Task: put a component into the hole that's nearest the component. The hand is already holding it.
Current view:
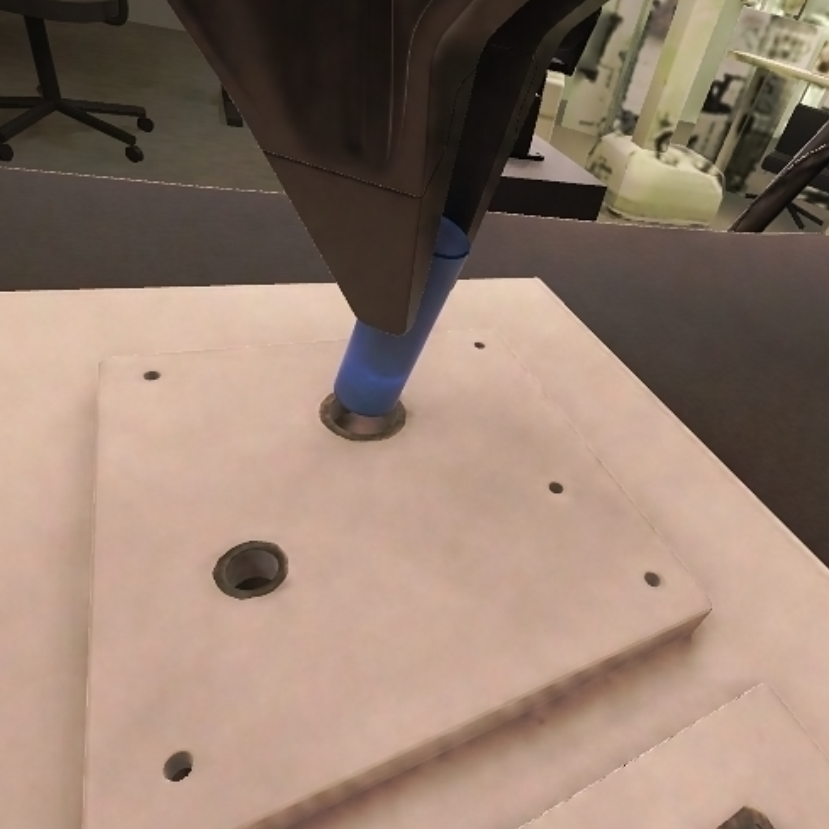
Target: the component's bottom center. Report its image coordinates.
(365, 393)
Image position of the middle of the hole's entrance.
(364, 411)
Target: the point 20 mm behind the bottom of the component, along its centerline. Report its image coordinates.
(389, 336)
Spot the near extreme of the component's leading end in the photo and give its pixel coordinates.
(362, 417)
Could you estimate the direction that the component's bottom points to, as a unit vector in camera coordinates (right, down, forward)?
[-0.43, 0.65, 0.62]
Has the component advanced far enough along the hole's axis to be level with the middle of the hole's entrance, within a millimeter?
no
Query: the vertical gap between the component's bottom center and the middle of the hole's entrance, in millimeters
6 mm
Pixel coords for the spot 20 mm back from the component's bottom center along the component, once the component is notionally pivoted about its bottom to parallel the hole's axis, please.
(372, 326)
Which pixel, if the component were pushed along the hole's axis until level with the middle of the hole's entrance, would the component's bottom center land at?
(363, 411)
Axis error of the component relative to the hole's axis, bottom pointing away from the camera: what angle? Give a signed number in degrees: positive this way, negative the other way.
8
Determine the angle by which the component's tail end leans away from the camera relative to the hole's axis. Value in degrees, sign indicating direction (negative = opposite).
-8
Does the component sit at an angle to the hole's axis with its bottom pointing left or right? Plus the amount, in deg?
left, 11 degrees
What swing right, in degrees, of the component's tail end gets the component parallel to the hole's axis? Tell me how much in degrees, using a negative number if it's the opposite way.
-11
